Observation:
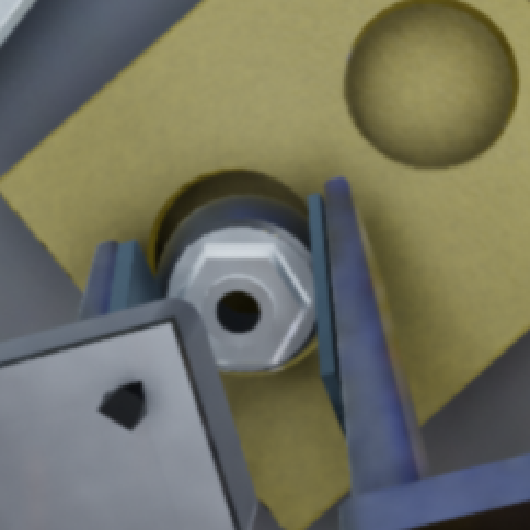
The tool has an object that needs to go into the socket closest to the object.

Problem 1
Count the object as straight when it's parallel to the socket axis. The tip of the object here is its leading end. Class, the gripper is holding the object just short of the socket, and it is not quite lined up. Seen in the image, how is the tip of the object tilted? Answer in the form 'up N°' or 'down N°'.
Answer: up 16°
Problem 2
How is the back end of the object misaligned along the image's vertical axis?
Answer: Tilted down
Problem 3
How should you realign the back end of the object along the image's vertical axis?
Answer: Tilt it up
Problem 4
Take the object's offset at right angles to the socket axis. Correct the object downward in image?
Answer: No
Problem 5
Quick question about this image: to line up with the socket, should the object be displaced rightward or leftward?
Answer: It should be displaced leftward.
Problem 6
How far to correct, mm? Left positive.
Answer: 3.4 mm
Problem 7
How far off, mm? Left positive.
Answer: -3.4 mm
